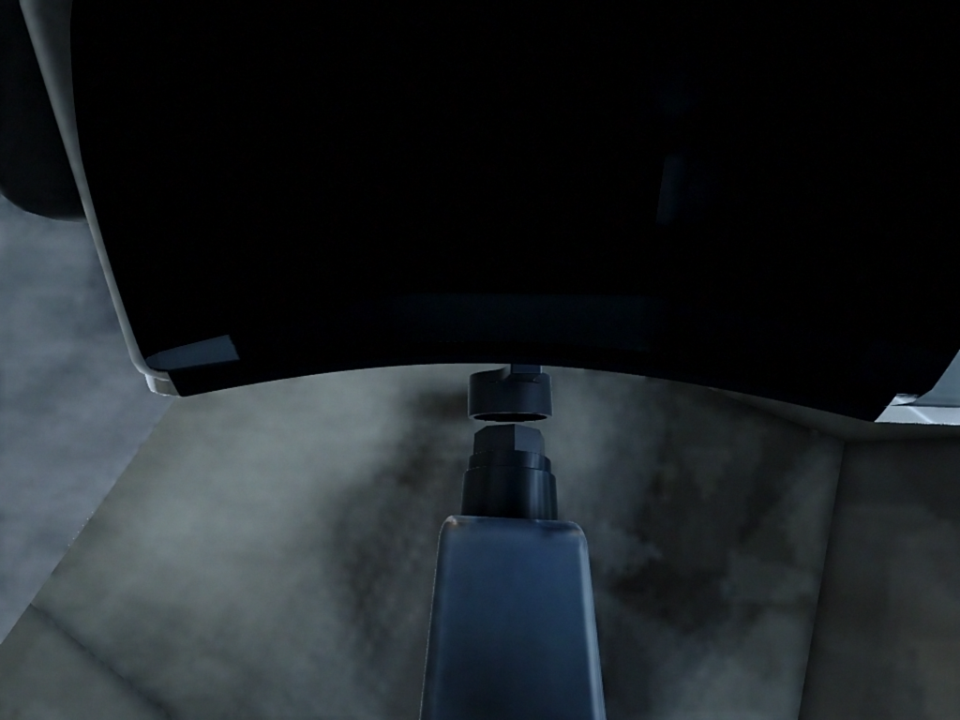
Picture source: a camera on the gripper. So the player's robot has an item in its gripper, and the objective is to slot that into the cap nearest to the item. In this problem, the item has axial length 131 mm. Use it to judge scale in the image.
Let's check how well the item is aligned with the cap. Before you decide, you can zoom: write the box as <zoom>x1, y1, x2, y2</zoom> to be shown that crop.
<zoom>330, 310, 740, 720</zoom>
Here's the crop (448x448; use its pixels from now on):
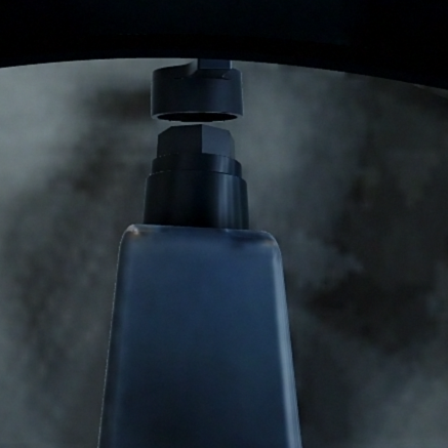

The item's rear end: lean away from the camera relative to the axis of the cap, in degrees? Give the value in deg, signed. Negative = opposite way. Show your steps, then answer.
If it were straight, the item would be seen about 86° from end-on
It's seen about 71° from end-on
Its rear end leans 86 - 71 = 15° nearer to the camera, so its leading end points further from the camera
Final answer: -15

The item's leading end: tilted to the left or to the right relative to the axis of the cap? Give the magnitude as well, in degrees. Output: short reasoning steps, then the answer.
Leading end at (196, 137)
50 mm back along its center line: (195, 328)
If it were straight, that would be at (199, 315)
The difference has a component of 3.8 px to the left
At about 3.71 px/mm, that's 3.8 / 3.71 = 1.0 mm
Its rear end leans asin(1.0 / 50) = 1° that way, so its leading end points to the right
Final answer: 1° right

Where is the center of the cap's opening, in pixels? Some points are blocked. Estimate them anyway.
(196, 117)

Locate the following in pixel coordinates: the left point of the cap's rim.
(156, 117)

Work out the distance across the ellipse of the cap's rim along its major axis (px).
81

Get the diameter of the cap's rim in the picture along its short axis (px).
10

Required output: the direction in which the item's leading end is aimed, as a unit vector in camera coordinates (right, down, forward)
[0.05, -0.85, 0.53]

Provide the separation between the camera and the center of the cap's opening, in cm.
11.9 cm

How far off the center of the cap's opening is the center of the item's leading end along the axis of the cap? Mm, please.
6.4 mm

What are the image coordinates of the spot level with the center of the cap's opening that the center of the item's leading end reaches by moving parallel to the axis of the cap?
(195, 118)
